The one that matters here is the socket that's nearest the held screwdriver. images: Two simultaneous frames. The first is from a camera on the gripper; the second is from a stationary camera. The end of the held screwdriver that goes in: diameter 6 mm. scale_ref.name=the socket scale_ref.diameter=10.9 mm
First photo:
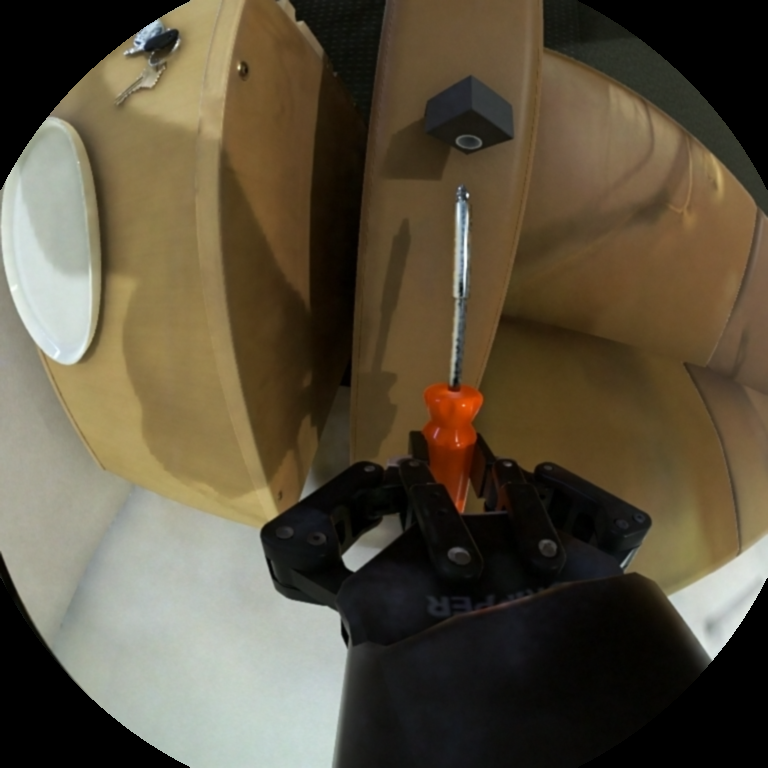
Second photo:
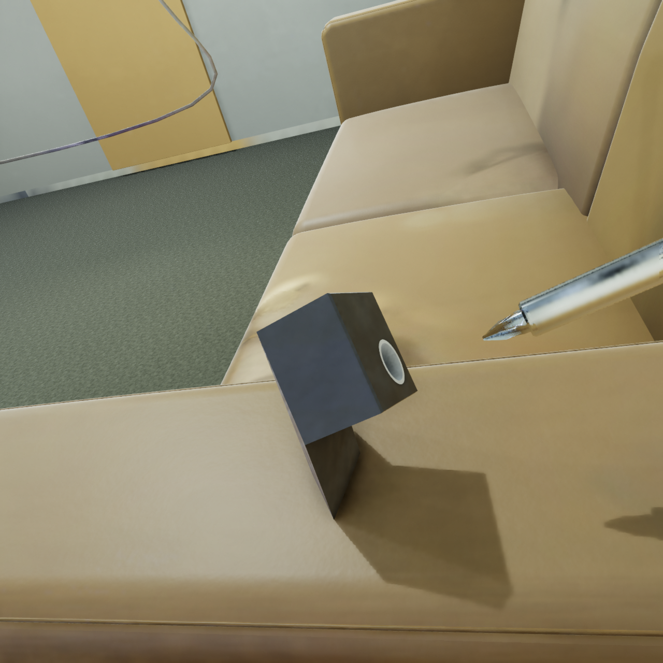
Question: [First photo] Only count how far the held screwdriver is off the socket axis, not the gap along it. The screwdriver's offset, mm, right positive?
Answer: -3 mm

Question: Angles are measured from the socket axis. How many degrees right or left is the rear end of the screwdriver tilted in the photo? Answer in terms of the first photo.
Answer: 3° right.

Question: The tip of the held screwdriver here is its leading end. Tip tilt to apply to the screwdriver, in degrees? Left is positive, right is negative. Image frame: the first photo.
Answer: -3°

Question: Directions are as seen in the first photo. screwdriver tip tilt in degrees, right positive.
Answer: -3

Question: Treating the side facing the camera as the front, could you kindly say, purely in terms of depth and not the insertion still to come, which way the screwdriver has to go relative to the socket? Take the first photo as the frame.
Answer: Toward the front

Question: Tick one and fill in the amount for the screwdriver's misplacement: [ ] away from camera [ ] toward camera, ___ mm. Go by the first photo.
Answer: Away from camera, 3 mm

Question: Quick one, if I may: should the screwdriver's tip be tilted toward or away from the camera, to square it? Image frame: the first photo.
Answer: Away

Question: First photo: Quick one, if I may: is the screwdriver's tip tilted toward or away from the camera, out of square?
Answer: Toward

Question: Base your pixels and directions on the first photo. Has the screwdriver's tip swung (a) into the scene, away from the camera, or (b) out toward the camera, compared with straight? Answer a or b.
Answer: b
